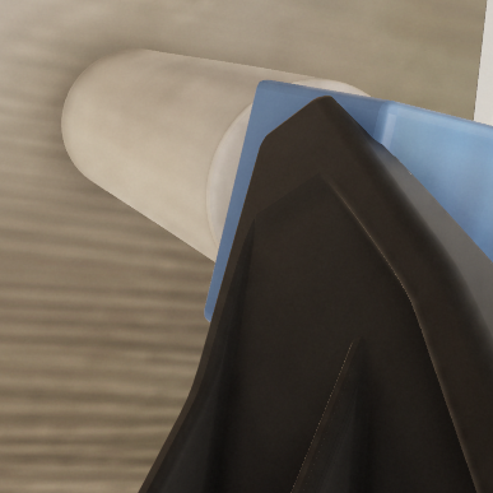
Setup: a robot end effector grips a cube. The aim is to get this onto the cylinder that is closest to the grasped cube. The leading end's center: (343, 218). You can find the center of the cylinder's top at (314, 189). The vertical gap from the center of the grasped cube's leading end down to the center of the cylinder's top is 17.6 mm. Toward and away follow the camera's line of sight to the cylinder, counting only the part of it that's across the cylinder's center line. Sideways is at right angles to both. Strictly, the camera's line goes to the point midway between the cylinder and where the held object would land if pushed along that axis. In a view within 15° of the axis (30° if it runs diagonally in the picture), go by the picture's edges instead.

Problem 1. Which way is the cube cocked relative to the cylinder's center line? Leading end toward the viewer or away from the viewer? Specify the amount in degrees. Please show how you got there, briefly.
If it were straight, the cube would be seen about 29° from end-on
It's seen about 30° from end-on
Its tail end leans 30 - 29 = 1° away from the viewer, so its leading end points toward the viewer
Answer: Toward, 1°

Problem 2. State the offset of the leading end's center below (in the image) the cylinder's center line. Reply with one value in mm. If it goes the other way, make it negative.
2.0

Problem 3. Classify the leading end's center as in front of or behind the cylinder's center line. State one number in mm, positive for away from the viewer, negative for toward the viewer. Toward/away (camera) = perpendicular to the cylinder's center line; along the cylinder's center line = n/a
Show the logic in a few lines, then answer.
Leading end at (343, 218), cylinder at (314, 189)
Gap along the axis ≈ 17.6 mm
Pushed straight on, it lands at (283, 194)
Its miss has a component of 27.2 px toward the viewer
Scale that way ≈ 6.81 px/mm
Offset = 27.2 / 6.81 = 4.0 mm
Answer: -4.0

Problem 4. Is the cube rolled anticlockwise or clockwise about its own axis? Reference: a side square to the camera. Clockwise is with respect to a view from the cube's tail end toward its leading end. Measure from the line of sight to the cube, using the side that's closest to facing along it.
Anticlockwise

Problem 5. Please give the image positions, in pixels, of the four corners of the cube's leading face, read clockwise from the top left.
(256, 76), (471, 129), (423, 349), (199, 319)

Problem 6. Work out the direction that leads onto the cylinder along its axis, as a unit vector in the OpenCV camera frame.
[-0.43, -0.03, 0.90]

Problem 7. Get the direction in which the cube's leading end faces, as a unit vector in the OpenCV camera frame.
[-0.45, -0.03, 0.89]

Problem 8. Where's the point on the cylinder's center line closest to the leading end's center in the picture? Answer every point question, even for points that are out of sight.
(377, 213)
